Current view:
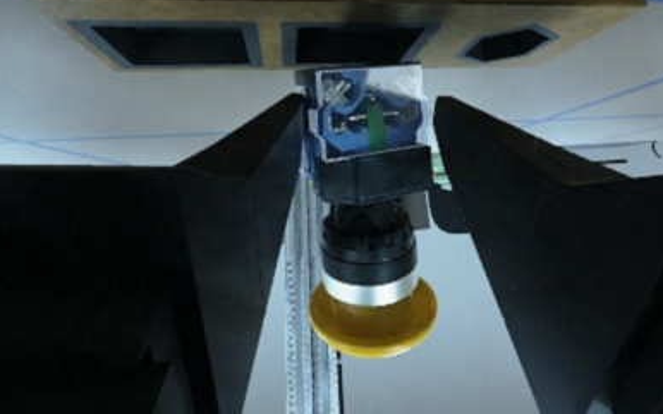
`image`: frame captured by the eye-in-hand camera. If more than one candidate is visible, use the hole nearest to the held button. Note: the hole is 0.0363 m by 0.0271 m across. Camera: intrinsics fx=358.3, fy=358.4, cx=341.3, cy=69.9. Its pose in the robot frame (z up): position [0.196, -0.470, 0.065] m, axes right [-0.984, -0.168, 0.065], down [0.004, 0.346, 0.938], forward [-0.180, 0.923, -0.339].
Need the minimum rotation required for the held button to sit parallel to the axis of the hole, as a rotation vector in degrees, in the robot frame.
[19, 4, 0]
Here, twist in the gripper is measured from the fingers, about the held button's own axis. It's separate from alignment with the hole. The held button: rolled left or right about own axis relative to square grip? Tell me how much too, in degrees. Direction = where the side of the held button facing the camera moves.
Right, 19°
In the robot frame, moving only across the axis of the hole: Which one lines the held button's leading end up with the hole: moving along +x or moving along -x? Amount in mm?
-x, 0.6 mm
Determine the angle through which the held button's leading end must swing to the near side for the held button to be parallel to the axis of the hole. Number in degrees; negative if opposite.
-19
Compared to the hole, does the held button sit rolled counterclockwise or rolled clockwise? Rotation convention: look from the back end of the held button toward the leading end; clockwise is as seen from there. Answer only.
Clockwise
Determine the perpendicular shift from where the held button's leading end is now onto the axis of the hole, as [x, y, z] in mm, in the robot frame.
[-0.6, -0.3, 0.0]
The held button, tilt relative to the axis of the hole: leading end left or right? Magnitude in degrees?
Right, 1°
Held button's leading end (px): [354, 66]
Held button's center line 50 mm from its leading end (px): [365, 228]
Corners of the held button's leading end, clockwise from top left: [291, 70], [314, 67], [424, 60], [382, 64]
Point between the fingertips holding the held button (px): [364, 110]
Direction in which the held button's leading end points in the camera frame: [-0.07, -1.00, 0.01]
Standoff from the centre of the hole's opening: 6.1 mm
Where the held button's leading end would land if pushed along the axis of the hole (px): [352, 47]
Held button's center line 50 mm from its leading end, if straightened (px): [369, 245]
